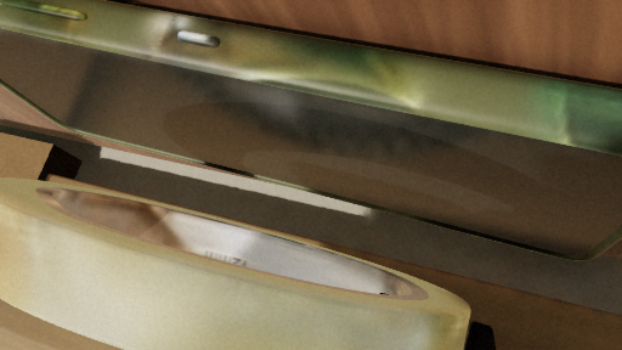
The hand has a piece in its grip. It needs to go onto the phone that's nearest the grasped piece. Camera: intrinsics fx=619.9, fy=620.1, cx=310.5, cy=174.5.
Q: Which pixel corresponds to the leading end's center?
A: [235, 234]
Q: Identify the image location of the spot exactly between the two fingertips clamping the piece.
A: [427, 318]
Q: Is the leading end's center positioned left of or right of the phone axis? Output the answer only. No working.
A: Right
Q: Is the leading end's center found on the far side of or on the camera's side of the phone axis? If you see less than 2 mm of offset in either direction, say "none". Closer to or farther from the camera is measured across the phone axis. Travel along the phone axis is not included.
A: Camera's side
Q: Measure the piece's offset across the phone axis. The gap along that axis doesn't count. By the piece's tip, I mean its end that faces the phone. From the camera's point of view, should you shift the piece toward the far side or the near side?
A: The far side
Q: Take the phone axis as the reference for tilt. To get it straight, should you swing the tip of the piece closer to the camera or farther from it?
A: farther
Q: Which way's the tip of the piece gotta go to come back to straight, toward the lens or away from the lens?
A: Away
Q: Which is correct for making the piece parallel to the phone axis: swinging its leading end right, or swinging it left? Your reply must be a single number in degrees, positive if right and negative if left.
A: 5
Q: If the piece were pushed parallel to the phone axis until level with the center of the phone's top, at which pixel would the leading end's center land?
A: [270, 135]
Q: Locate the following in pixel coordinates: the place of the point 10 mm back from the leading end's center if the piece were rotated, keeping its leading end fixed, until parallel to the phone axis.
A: [220, 279]
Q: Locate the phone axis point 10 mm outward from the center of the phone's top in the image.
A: [250, 183]
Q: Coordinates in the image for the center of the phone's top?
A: [264, 144]
